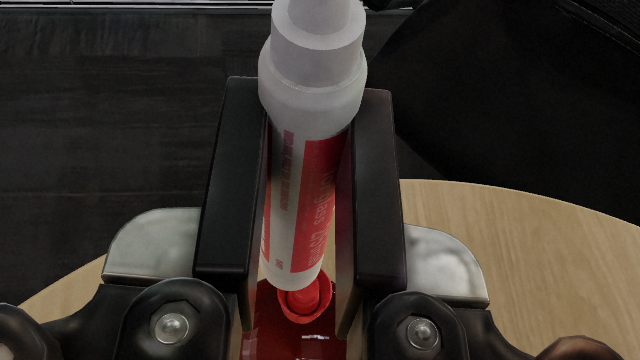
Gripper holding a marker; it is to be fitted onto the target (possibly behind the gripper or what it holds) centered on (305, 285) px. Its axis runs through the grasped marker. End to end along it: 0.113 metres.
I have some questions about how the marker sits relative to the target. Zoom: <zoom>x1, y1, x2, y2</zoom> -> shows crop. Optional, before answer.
<zoom>240, 210, 340, 310</zoom>
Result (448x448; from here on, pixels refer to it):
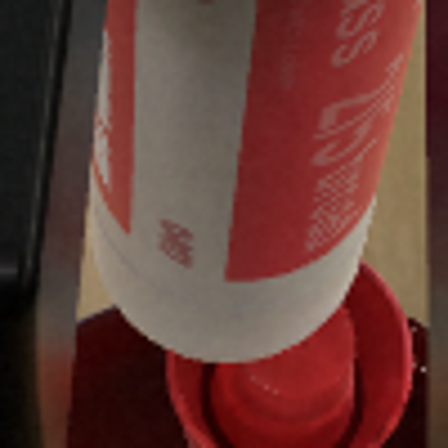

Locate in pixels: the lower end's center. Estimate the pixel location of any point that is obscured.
(227, 235)

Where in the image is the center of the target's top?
(294, 340)

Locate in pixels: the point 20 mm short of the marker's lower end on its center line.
(239, 123)

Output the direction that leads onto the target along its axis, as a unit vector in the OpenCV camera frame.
[-0.08, 0.43, 0.90]

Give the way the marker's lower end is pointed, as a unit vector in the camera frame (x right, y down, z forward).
[-0.09, 0.47, 0.88]

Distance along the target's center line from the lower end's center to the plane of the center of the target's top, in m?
Can't tell exactly from nearly end-on: roughly 0.007 to 0.026 m. A look from the side would help.

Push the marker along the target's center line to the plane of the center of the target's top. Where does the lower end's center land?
(221, 296)

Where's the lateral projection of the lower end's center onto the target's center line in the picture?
(306, 282)

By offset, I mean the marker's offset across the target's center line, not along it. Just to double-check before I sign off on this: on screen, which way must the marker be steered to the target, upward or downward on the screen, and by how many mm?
Downward, 3 mm

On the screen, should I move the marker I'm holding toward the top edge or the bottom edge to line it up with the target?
bottom

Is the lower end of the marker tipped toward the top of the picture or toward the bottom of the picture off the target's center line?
Down
